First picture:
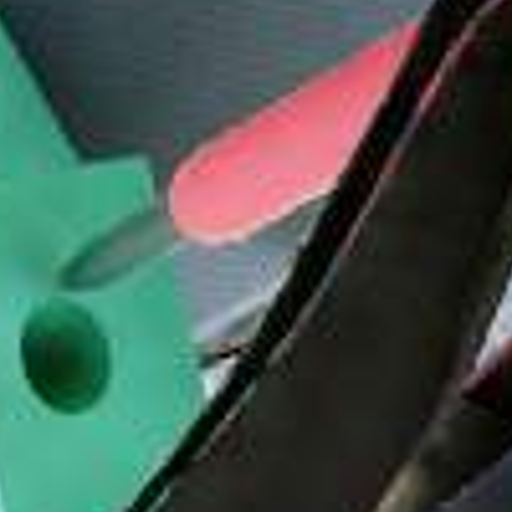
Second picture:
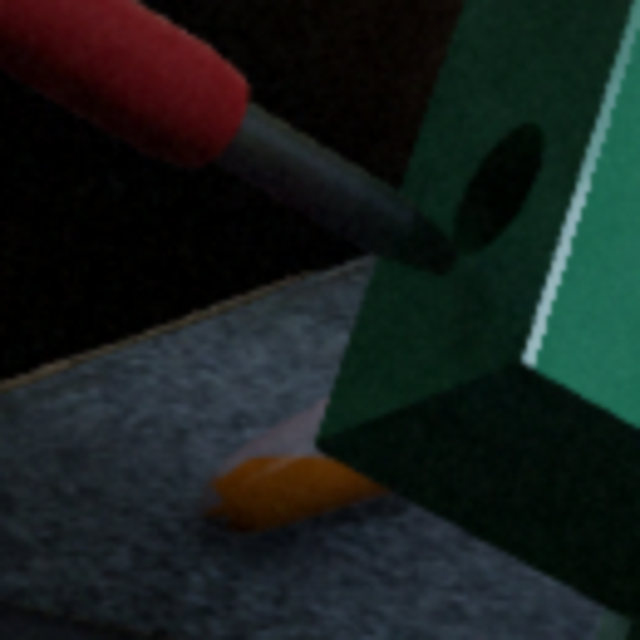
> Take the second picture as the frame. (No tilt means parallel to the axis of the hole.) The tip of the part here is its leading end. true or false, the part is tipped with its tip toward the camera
false

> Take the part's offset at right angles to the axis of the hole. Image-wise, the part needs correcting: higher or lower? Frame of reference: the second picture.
Higher

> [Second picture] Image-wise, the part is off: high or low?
Low

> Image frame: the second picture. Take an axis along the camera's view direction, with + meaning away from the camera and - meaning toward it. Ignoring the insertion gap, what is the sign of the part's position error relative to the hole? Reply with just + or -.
-

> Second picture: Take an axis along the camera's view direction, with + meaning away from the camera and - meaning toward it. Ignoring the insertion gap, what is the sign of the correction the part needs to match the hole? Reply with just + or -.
+
